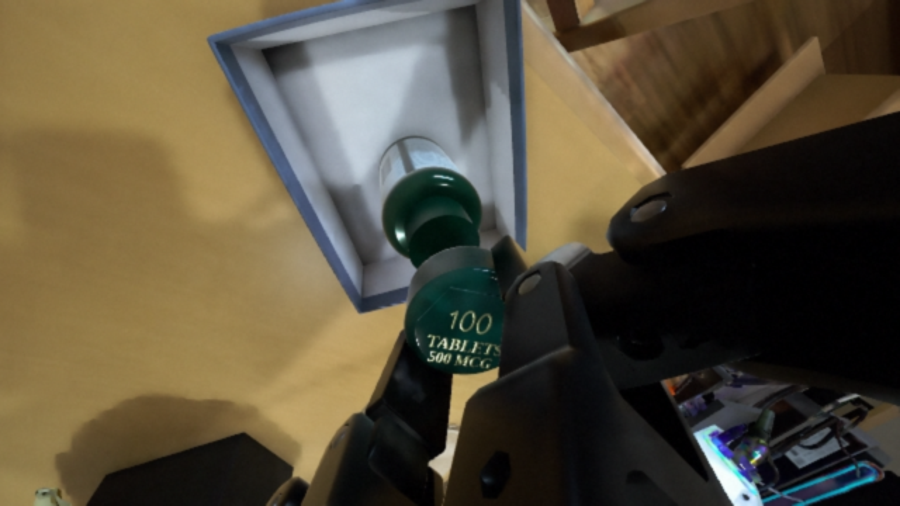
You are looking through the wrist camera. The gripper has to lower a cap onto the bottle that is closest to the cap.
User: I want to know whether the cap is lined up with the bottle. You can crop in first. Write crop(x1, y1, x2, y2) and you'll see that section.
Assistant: crop(350, 180, 540, 370)
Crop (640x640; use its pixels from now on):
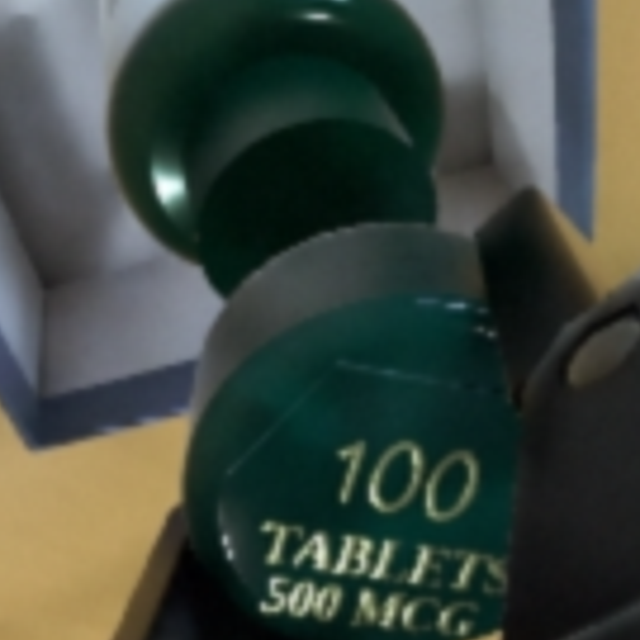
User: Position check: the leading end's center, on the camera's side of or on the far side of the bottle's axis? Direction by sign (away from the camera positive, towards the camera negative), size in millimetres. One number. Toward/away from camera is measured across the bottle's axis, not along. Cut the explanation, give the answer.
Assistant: 4.1
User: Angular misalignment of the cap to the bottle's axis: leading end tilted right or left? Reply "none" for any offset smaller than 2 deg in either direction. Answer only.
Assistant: right
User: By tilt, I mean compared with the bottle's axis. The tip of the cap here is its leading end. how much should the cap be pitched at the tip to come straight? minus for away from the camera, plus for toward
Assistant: +11.6°
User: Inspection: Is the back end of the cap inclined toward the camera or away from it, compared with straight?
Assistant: The back end is inclined 11.6° toward the camera.
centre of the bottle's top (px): [320, 230]
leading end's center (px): [383, 392]
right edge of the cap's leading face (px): [562, 331]
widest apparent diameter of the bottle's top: 248 px
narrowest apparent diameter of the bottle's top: 203 px
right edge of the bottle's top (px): [435, 185]
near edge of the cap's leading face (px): [323, 231]
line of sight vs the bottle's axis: 34.9 deg
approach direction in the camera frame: [-0.22, -0.55, 0.81]
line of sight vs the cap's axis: 34.2 deg
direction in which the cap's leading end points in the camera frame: [-0.08, -0.41, 0.91]
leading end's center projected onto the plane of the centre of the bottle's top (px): [328, 255]
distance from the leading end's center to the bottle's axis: 4.1 mm
